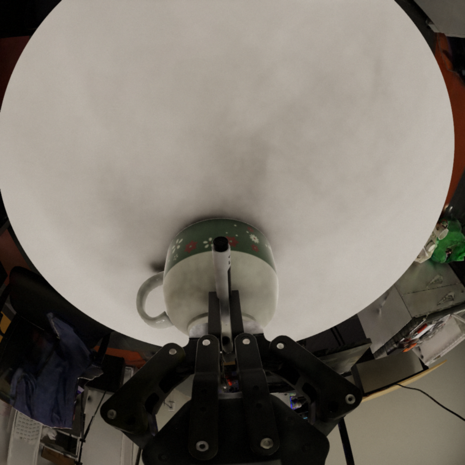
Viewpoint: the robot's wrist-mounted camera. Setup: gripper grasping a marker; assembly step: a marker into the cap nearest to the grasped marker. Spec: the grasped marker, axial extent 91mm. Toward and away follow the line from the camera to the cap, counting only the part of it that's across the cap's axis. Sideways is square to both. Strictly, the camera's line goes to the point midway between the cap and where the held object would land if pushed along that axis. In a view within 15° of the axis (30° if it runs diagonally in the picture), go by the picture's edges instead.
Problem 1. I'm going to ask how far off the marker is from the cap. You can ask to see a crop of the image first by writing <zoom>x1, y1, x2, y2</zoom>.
<zoom>170, 290, 270, 390</zoom>
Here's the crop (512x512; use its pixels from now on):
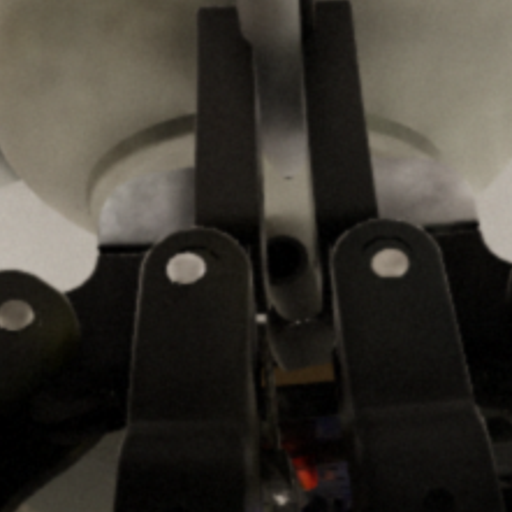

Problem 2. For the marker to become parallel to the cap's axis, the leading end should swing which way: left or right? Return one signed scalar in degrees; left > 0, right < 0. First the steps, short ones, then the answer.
Leading end at (288,178)
30 mm back along its center line: (281,78)
If it were straight, that would be at (246,79)
The difference has a component of 32.2 px right
At about 7.14 px/mm, that's 32.2 / 7.14 = 4.5 mm
Its rear end leans asin(4.5 / 30) = 9° that way, so its leading end points left
=> -9

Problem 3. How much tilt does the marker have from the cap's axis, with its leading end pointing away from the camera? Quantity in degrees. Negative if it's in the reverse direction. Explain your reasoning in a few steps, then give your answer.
Leading end at (288,178)
30 mm back along its center line: (281,78)
If it were straight, that would be at (246,79)
The difference has a component of 11.7 px toward the camera
At about 5.82 px/mm, that's 11.7 / 5.82 = 2.0 mm
Its rear end leans asin(2.0 / 30) = 4° that way, so its leading end points away from the camera
=> 4

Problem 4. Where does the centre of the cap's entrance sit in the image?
(280,259)

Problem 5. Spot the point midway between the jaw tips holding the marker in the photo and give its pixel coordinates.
(279,49)

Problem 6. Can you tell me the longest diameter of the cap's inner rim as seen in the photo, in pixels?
42

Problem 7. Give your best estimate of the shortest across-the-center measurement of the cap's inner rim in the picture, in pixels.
36

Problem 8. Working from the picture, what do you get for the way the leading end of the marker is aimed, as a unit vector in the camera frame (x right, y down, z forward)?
[0.01, 0.77, 0.63]

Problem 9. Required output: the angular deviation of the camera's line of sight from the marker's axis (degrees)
28

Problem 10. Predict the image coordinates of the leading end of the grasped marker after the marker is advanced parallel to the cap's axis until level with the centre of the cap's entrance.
(318,246)

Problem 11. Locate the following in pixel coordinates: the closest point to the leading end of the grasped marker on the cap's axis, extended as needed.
(245,193)
